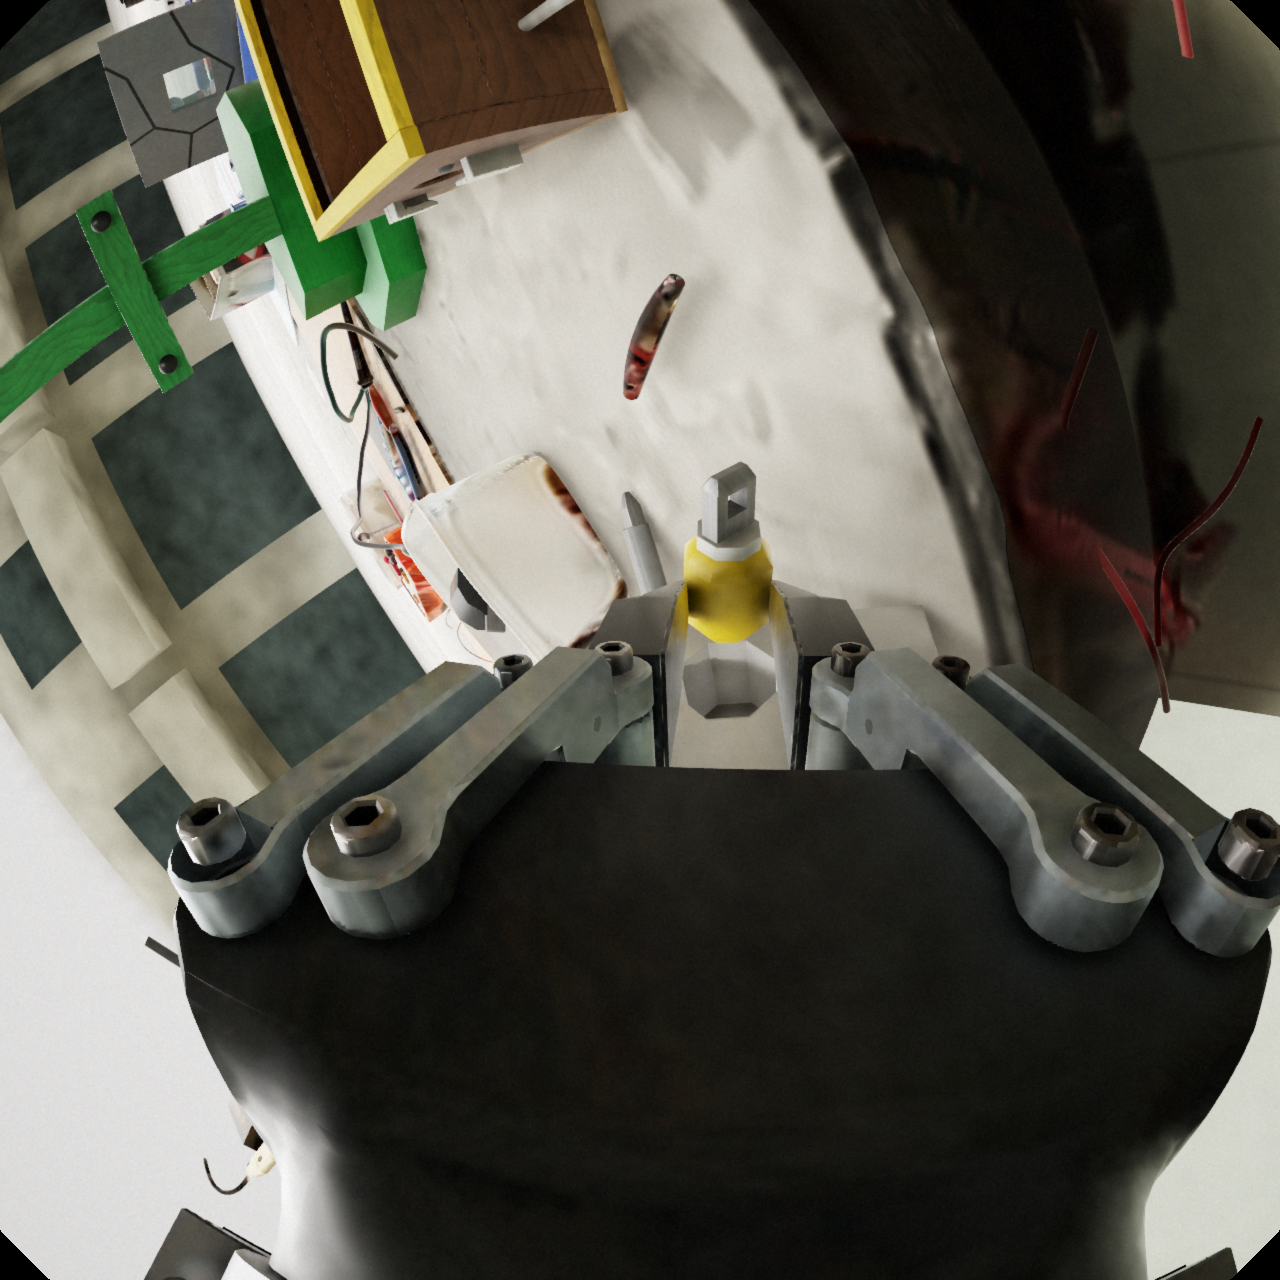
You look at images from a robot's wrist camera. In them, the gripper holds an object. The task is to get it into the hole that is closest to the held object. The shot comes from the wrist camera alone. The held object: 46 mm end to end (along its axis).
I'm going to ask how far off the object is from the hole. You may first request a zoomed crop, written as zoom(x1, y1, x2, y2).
zoom(560, 390, 990, 820)
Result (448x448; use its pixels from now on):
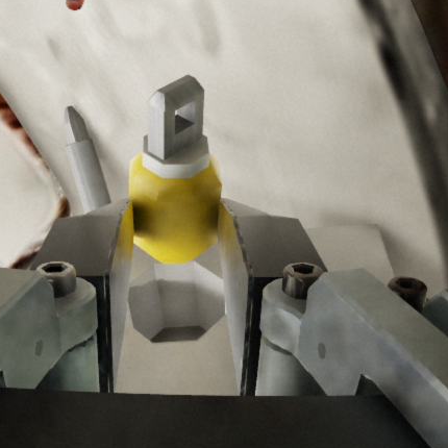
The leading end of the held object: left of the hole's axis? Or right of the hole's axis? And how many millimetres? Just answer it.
Right, 1.3 mm
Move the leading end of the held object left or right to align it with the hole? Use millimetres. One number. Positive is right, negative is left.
-1.3
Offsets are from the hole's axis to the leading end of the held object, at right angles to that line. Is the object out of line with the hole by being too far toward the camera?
No
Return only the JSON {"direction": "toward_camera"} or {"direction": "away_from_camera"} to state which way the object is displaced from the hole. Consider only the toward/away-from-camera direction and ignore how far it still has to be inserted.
{"direction": "away_from_camera"}
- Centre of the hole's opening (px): (174, 300)
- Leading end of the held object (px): (173, 249)
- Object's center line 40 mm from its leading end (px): (176, 110)
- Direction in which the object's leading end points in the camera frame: [0.08, 0.69, 0.72]
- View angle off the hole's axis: 40°
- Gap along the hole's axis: 9.4 mm
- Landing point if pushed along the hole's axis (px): (176, 275)
